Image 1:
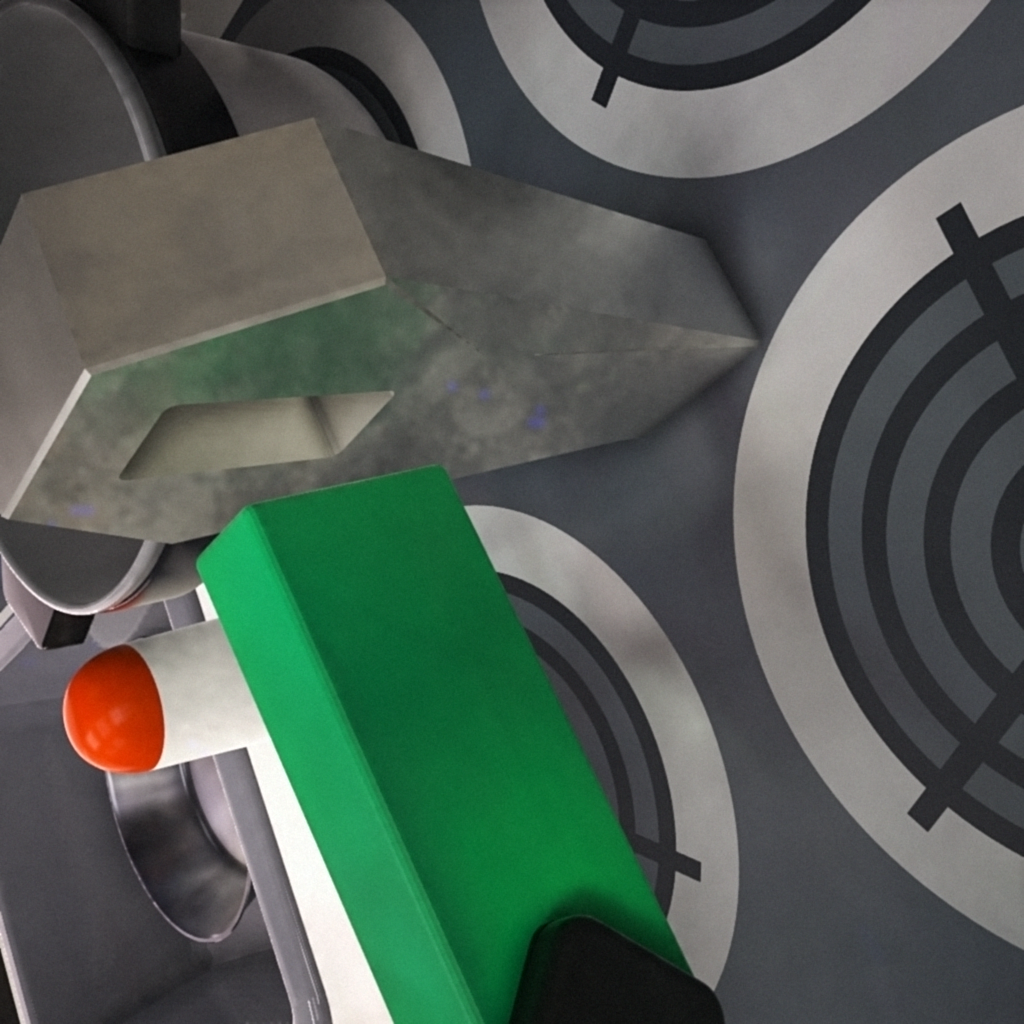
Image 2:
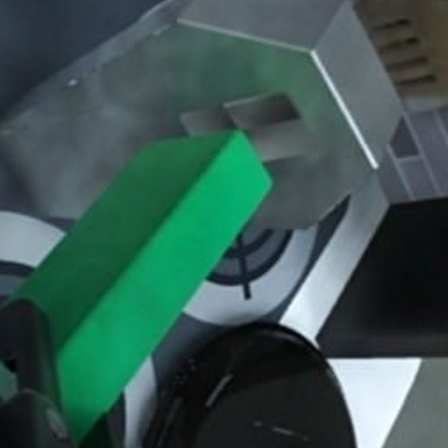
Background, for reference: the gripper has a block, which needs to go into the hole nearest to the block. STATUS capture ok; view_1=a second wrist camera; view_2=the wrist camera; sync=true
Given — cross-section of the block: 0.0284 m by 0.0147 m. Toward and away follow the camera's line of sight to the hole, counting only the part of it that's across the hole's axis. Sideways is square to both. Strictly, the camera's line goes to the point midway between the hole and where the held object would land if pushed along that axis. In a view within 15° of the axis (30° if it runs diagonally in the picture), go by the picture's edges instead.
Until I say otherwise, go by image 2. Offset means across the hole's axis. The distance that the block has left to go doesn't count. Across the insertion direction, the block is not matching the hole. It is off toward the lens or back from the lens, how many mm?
Back from the lens, 3 mm.
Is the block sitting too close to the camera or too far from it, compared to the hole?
Too far
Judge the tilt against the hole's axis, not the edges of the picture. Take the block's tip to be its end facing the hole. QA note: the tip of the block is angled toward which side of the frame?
Right
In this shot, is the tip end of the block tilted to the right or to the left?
It's tilted to the right.
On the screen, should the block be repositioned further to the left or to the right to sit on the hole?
It should be repositioned further to the right.
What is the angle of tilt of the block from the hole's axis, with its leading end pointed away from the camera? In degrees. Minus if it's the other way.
-3
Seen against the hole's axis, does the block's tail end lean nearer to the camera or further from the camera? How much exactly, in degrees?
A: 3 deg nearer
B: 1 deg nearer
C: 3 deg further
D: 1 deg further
C
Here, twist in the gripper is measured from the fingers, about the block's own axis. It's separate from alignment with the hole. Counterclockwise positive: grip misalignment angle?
-3°
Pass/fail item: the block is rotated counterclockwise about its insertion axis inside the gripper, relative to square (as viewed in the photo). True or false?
False
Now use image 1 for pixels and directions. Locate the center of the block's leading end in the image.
[322, 507]
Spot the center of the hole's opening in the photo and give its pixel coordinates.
[262, 434]
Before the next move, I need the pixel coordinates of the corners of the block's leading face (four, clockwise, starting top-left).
[243, 501], [446, 458], [384, 512], [188, 560]
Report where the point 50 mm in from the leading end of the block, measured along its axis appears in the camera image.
[511, 917]
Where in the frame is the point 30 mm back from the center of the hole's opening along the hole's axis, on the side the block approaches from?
[358, 673]
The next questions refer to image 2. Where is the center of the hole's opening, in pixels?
[246, 132]
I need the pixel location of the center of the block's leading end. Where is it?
[208, 161]
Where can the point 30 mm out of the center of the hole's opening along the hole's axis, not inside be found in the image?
[181, 230]
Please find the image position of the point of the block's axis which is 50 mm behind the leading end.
[65, 338]
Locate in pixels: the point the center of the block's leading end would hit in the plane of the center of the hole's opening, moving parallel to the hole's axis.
[228, 132]
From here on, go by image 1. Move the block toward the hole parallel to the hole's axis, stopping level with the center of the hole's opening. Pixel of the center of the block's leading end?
[292, 435]
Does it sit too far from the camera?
Yes.
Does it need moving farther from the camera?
No.
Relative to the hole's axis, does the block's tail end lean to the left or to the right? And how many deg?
Right, 2 deg
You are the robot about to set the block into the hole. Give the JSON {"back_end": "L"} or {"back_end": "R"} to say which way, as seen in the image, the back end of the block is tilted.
{"back_end": "R"}
